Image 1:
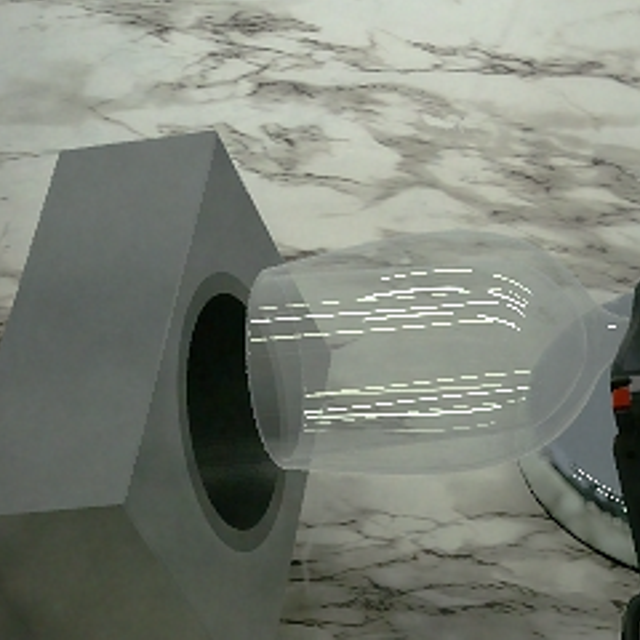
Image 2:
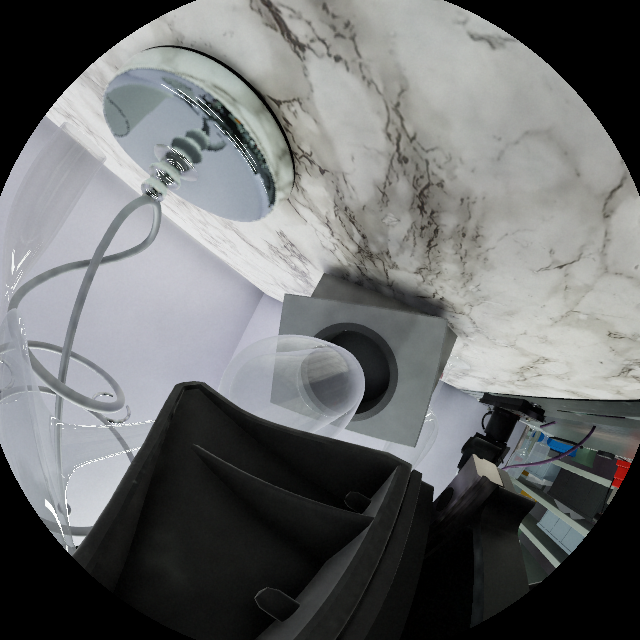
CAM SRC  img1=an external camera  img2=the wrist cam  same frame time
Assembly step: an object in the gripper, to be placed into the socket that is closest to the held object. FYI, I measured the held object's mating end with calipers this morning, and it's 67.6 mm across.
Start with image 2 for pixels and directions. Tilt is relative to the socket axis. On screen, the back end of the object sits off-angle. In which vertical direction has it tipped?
Up

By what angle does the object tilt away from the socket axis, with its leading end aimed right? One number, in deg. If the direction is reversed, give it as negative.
3

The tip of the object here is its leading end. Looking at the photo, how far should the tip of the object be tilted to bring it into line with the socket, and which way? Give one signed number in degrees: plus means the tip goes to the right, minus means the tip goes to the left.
-3°

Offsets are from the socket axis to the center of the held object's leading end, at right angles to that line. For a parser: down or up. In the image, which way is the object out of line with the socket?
down

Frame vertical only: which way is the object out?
Toward the bottom

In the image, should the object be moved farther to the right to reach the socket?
Yes

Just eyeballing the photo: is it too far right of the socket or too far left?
It's too far left.
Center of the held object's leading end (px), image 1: (275, 368)
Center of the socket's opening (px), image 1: (235, 411)
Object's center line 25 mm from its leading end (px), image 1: (357, 360)
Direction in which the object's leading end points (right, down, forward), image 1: [-0.97, 0.10, 0.20]
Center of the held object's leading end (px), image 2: (328, 382)
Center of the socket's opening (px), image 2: (346, 374)
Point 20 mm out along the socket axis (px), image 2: (338, 379)
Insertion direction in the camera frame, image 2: [0.40, 0.01, 0.92]
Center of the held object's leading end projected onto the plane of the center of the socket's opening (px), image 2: (334, 378)
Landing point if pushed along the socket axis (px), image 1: (233, 373)

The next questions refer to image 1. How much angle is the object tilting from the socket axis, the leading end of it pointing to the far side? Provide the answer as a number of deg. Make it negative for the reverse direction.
-5

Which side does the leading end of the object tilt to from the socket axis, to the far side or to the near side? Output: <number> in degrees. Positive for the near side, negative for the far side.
5

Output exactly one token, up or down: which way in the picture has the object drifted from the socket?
up

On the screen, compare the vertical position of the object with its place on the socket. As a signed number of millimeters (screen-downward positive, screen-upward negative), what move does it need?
+11.3 mm
